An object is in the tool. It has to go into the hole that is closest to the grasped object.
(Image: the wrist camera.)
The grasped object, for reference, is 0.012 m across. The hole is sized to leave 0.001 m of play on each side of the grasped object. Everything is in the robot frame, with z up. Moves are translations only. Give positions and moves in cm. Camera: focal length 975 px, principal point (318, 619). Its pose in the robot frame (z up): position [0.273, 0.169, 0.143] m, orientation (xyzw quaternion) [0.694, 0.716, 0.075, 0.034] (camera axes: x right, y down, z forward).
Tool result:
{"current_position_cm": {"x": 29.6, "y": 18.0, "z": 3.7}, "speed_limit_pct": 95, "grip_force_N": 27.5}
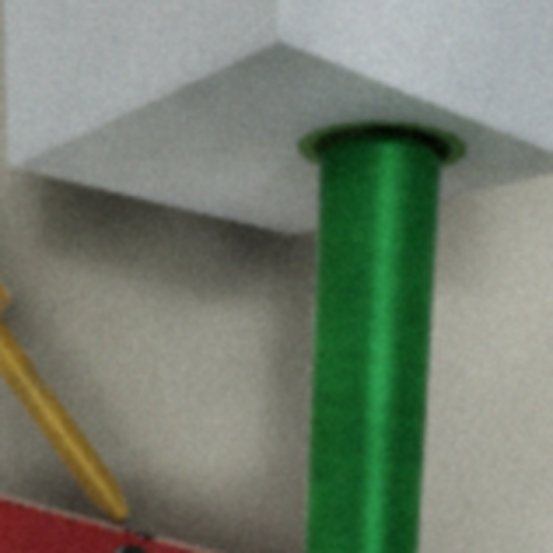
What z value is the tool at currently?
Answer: 3.7 cm

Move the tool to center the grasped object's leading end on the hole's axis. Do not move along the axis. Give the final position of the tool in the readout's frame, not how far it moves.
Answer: {"x": 29.6, "y": 18.0, "z": 3.4}
